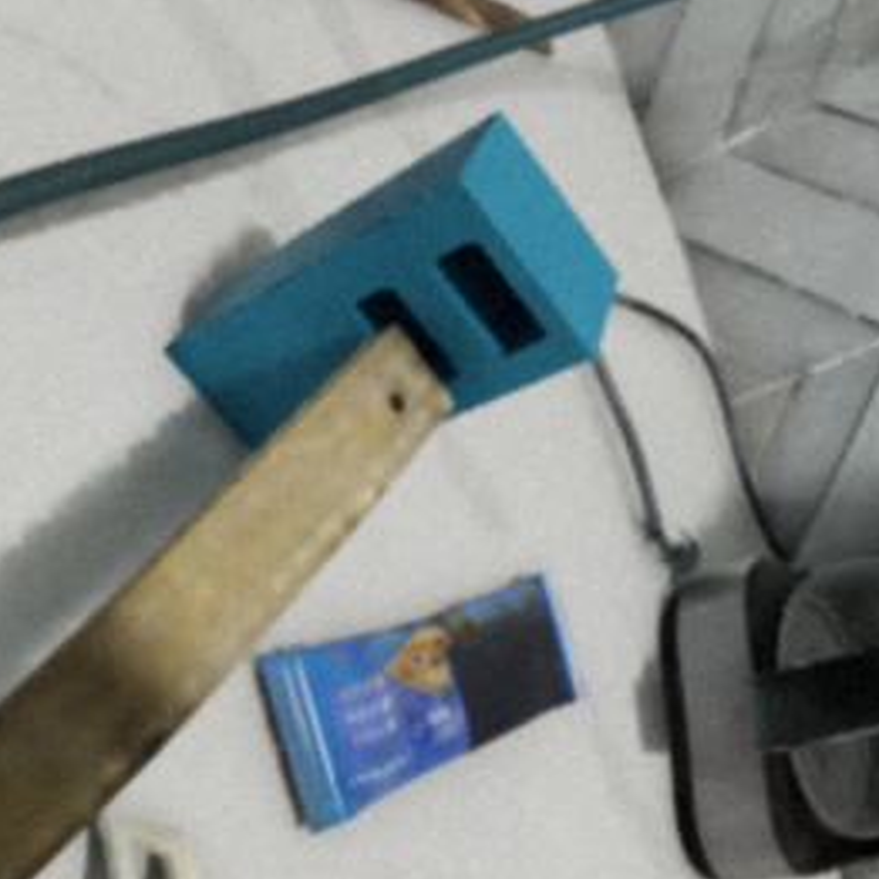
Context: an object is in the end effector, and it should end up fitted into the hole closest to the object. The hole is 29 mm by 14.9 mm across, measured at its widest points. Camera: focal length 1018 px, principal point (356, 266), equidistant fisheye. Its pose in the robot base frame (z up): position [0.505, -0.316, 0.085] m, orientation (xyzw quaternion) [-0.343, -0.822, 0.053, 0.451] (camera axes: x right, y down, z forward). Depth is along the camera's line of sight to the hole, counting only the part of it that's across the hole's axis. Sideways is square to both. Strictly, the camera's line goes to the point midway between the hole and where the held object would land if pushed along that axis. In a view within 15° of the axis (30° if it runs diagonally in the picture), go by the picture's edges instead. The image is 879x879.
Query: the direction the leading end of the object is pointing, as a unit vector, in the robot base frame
[-0.98, 0.19, -0.01]
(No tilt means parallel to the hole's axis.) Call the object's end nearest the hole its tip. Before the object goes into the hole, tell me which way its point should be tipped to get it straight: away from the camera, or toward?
Toward
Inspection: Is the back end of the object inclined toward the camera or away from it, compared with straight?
The back end is inclined 5.6° toward the camera.
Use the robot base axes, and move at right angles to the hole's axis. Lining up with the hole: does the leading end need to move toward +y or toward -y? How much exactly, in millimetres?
-y, 4.9 mm
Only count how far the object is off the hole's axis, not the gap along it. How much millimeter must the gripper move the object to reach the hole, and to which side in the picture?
5.3 mm to the left
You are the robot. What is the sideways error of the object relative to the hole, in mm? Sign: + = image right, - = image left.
+5.3 mm
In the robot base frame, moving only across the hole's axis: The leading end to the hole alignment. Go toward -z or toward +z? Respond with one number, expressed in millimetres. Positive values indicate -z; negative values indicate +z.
+2.0
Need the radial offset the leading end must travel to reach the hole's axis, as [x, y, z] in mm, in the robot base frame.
[0.0, -4.9, -2.0]
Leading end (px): (413, 370)
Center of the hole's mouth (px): (403, 342)
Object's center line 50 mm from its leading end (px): (307, 482)
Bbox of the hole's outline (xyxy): [344, 284, 462, 396]
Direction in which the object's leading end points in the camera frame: [0.46, -0.36, 0.81]
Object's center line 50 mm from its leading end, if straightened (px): (334, 517)
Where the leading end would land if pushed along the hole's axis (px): (422, 354)
